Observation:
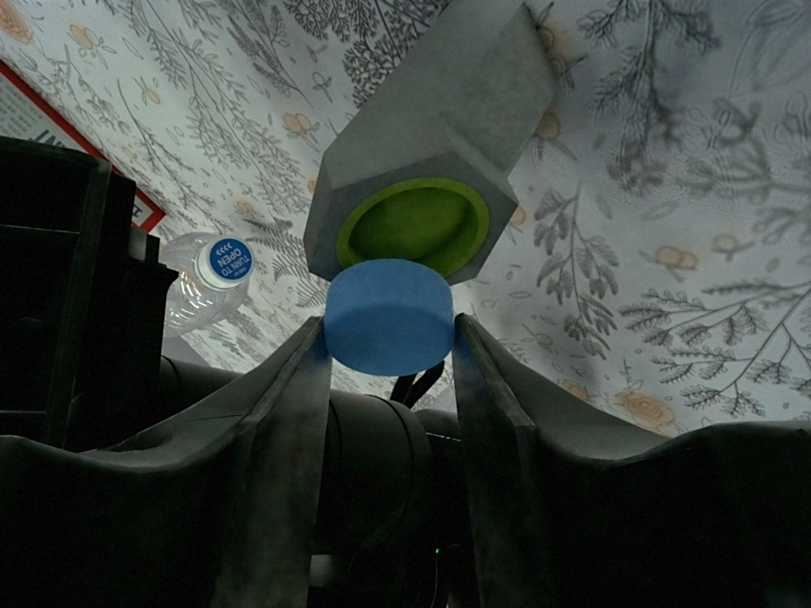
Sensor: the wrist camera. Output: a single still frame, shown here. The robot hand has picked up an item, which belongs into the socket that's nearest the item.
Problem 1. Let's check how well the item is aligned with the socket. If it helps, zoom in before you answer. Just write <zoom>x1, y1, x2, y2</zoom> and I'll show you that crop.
<zoom>220, 80, 520, 380</zoom>
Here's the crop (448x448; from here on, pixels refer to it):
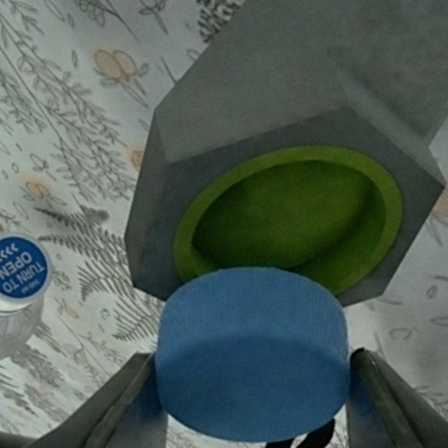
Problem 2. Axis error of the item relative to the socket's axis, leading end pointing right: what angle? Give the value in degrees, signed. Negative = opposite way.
+13
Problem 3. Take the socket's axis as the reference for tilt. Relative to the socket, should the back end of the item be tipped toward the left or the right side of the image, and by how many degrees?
Toward the right side, 13 degrees
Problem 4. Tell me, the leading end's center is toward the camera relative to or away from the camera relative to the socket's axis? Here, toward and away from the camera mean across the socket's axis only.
away
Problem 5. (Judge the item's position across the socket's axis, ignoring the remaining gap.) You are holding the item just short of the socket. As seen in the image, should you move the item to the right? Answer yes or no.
Yes
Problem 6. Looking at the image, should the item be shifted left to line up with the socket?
No
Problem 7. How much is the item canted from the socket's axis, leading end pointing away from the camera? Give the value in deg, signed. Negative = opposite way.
+4
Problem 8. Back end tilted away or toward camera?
toward
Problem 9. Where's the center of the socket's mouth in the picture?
[289, 238]
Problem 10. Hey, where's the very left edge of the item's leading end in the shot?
[163, 340]
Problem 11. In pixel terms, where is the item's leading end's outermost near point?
[232, 266]
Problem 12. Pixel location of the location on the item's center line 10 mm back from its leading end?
[252, 376]
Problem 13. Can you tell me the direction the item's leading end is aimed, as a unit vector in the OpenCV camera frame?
[0.00, -0.79, 0.62]
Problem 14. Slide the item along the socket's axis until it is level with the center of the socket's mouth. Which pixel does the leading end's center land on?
[239, 279]
